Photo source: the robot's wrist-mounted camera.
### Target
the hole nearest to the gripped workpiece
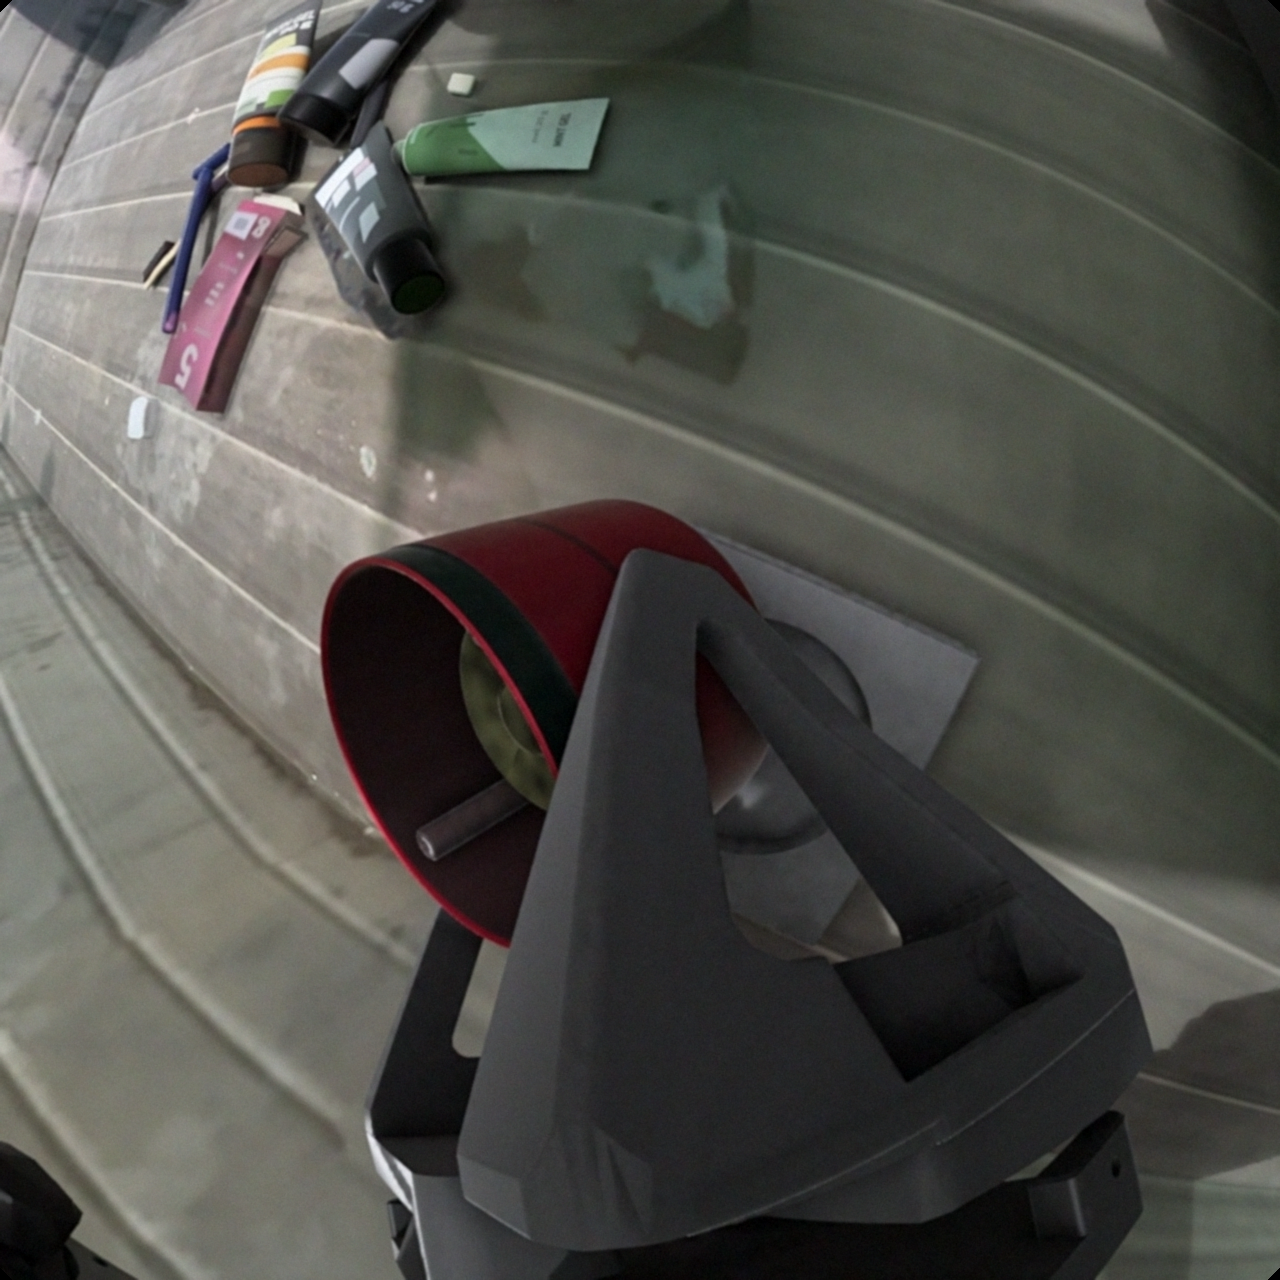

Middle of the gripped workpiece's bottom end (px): (631, 662)
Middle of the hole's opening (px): (745, 742)
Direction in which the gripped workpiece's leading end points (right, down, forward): [0.61, -0.30, 0.74]
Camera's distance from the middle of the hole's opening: 16.6 cm
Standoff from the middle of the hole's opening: 41 mm
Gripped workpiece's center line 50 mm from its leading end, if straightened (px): (498, 735)
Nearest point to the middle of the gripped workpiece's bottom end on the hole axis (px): (711, 804)
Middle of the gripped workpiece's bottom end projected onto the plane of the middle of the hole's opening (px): (684, 633)
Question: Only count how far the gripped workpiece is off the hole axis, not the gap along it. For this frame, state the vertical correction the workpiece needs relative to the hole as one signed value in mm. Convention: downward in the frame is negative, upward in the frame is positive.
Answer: -29 mm
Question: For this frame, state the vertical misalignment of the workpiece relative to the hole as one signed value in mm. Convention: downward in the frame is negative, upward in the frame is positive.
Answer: +29 mm
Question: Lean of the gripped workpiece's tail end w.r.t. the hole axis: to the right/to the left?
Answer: Left
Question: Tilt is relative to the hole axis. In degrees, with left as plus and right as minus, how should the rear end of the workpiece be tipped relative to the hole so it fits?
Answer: -19°
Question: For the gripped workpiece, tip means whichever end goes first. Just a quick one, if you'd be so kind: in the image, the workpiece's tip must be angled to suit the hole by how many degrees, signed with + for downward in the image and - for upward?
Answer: +10°
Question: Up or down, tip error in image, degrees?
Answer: Up 10°
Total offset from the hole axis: 33 mm
